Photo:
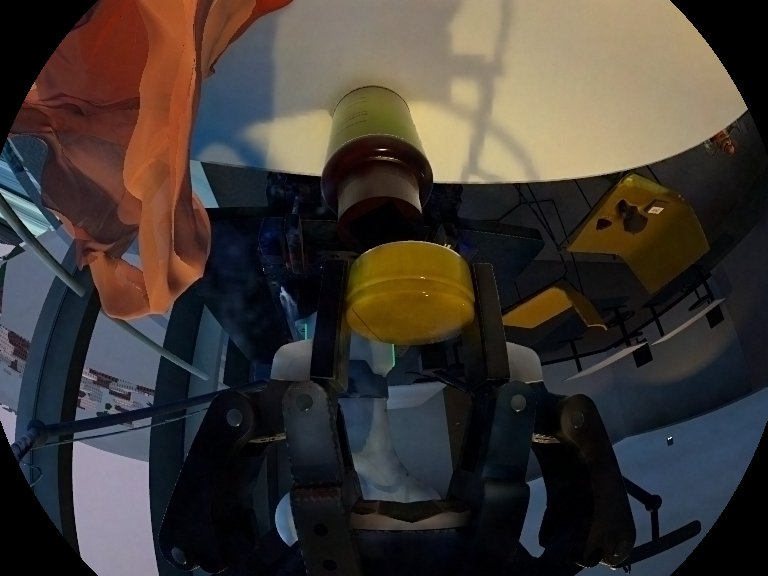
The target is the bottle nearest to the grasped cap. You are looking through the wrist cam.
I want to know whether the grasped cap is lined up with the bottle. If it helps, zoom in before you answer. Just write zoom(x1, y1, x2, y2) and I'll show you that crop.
zoom(280, 150, 480, 350)
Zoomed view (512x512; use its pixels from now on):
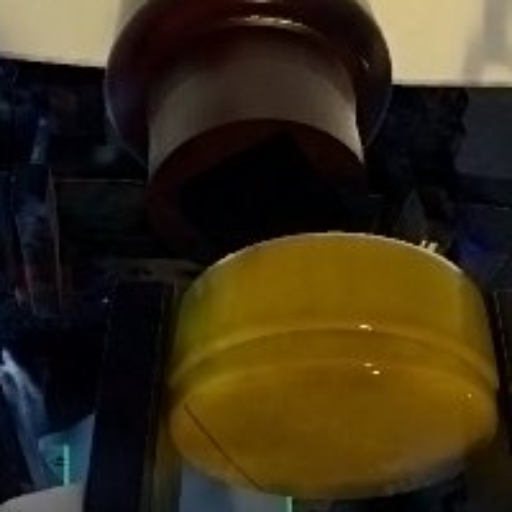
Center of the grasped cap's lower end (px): [332, 333]
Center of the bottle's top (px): [259, 204]
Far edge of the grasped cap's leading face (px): [335, 403]
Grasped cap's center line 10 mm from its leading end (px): [333, 402]
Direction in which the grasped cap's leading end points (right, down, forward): [0.04, -0.86, 0.51]
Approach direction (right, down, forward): [-0.07, -0.85, 0.53]
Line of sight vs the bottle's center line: 46°
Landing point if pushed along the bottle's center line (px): [314, 207]
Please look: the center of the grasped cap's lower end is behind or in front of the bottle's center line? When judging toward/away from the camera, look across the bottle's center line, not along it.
Behind
